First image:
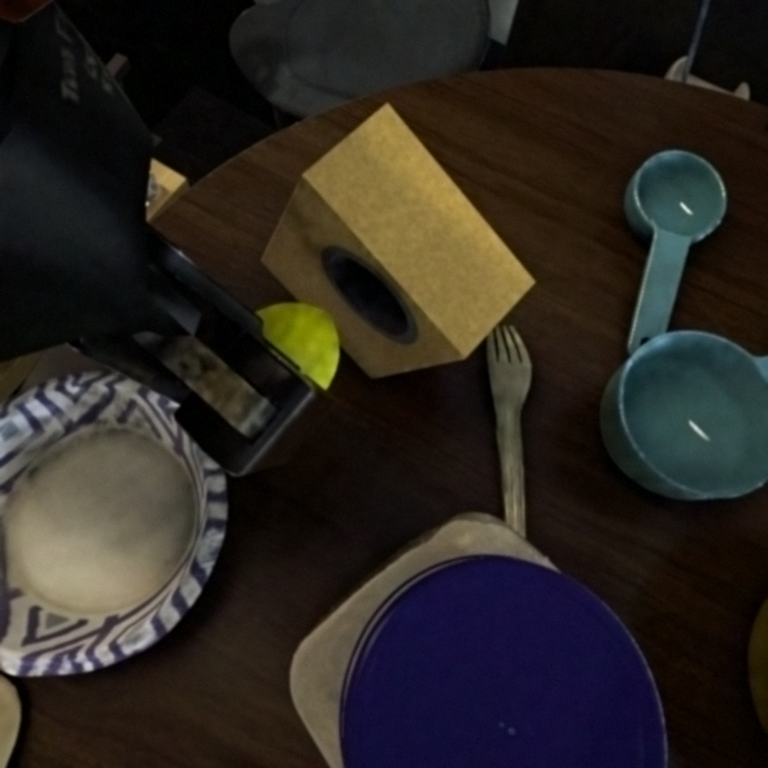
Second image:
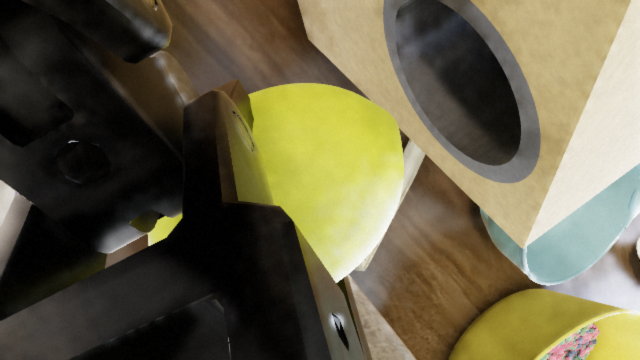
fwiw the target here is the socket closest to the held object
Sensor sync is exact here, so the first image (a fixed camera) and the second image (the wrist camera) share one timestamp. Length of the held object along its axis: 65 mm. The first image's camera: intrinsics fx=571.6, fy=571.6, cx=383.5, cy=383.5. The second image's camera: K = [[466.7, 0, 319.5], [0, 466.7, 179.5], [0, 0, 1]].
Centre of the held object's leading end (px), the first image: (328, 313)
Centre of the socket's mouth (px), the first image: (368, 297)
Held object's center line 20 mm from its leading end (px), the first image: (296, 345)
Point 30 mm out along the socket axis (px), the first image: (322, 341)
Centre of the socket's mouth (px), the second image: (450, 86)
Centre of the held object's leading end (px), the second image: (394, 120)
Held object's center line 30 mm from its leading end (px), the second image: (287, 189)
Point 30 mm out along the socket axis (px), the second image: (356, 147)
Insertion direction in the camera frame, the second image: [0.83, -0.54, 0.14]
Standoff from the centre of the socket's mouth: 21 mm
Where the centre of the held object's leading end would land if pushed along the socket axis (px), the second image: (463, 75)
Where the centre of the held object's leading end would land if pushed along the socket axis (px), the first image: (360, 283)

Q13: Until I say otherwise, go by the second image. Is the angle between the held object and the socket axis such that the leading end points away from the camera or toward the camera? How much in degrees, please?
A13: Toward, 1 degree

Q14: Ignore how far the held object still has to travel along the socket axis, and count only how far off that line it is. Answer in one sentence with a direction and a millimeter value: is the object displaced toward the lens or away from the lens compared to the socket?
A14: It is displaced 8 mm toward the lens.

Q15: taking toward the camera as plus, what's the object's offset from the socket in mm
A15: +8 mm

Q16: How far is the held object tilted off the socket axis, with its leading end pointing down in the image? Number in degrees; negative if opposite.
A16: 0
